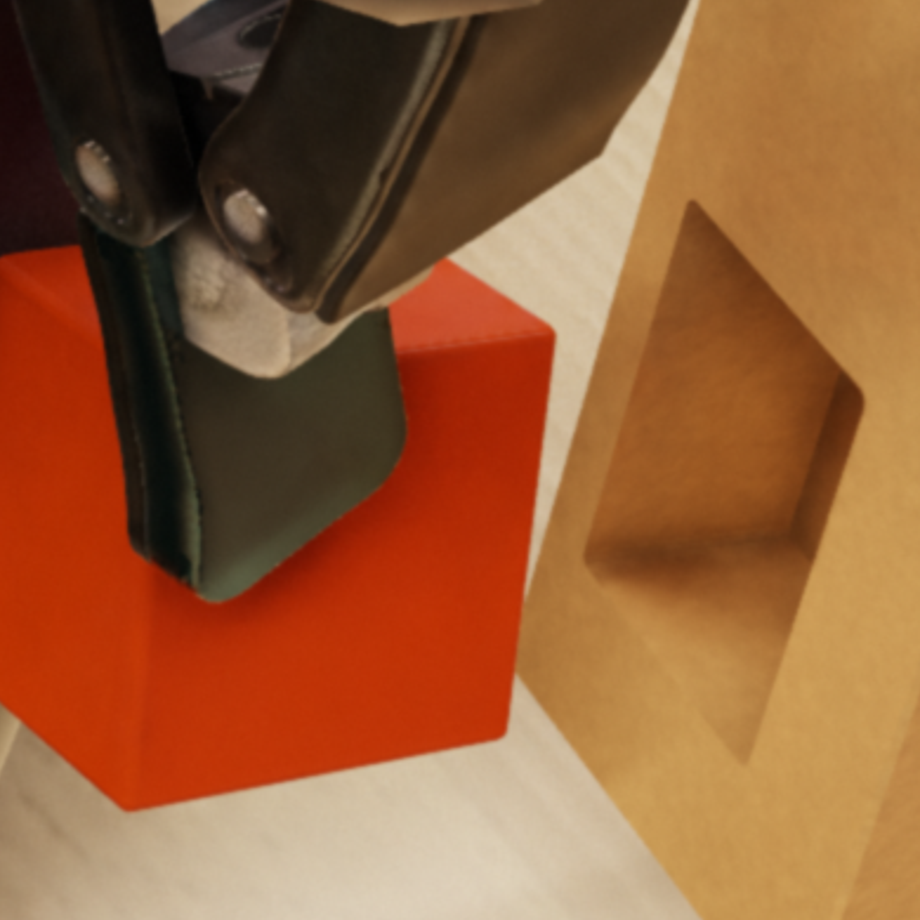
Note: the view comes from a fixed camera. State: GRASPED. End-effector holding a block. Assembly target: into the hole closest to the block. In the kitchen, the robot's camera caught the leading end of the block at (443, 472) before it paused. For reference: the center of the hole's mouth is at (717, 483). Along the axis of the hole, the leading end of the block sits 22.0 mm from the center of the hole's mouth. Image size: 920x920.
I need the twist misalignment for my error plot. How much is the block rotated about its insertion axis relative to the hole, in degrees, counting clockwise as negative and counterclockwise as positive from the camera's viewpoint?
13°

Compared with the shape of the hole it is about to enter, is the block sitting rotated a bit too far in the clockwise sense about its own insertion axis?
No

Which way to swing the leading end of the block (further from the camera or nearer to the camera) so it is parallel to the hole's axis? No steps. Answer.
Nearer

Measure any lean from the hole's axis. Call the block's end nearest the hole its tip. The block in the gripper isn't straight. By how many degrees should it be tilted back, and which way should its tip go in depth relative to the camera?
3°, tip toward the camera

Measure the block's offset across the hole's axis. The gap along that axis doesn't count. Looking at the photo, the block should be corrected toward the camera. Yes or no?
Yes

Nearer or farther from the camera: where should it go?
nearer

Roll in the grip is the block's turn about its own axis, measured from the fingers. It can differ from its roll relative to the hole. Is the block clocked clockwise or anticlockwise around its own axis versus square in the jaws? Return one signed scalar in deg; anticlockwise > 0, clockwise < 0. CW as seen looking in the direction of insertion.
7

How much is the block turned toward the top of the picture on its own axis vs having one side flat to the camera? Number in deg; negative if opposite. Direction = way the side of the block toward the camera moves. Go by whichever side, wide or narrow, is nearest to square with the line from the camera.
-28

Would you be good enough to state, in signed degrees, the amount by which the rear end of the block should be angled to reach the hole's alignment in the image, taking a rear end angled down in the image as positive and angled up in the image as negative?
-2°

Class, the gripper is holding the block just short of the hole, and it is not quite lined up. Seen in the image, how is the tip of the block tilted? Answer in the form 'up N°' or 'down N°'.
up 2°

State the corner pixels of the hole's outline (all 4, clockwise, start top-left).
(689, 194), (868, 397), (745, 771), (580, 562)

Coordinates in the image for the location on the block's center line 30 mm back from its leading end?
(123, 523)

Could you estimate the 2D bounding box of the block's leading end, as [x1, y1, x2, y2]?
[332, 205, 563, 742]

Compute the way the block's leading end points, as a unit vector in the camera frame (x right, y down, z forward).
[0.78, -0.14, 0.60]

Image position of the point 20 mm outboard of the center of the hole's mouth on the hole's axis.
(510, 508)

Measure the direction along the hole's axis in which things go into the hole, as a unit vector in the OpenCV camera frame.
[0.82, -0.10, 0.56]

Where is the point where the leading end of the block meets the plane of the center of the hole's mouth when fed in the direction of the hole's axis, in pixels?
(670, 446)

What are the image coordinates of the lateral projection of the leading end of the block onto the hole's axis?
(489, 510)
